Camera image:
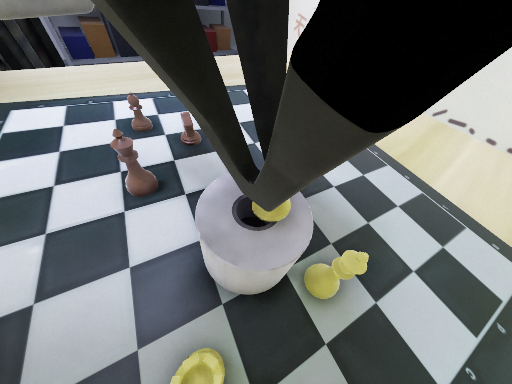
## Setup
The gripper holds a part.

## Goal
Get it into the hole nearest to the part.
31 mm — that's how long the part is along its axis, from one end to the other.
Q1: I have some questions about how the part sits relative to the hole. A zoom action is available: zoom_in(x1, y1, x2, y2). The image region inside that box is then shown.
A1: zoom_in(200, 150, 330, 280)
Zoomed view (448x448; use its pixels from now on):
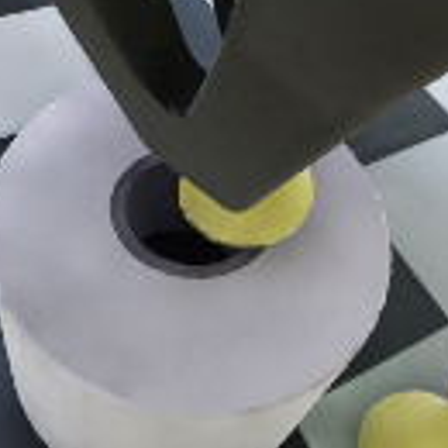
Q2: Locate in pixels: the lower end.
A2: (244, 194)
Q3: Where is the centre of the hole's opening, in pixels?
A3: (193, 207)
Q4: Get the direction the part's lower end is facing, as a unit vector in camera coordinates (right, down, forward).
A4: [-0.03, 0.59, 0.81]
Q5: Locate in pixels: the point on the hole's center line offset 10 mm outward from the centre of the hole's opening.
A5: (205, 159)
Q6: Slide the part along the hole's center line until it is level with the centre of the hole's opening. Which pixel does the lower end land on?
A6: (242, 201)
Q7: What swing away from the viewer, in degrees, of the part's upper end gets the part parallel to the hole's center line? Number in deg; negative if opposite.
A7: 5
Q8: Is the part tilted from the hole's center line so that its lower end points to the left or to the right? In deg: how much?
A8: right, 4°
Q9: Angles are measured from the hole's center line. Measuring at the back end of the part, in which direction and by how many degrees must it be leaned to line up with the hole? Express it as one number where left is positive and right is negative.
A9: -4°
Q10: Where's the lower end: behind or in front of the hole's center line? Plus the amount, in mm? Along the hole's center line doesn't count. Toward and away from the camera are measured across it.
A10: behind, 3.1 mm
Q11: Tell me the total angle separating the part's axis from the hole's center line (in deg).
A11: 7°
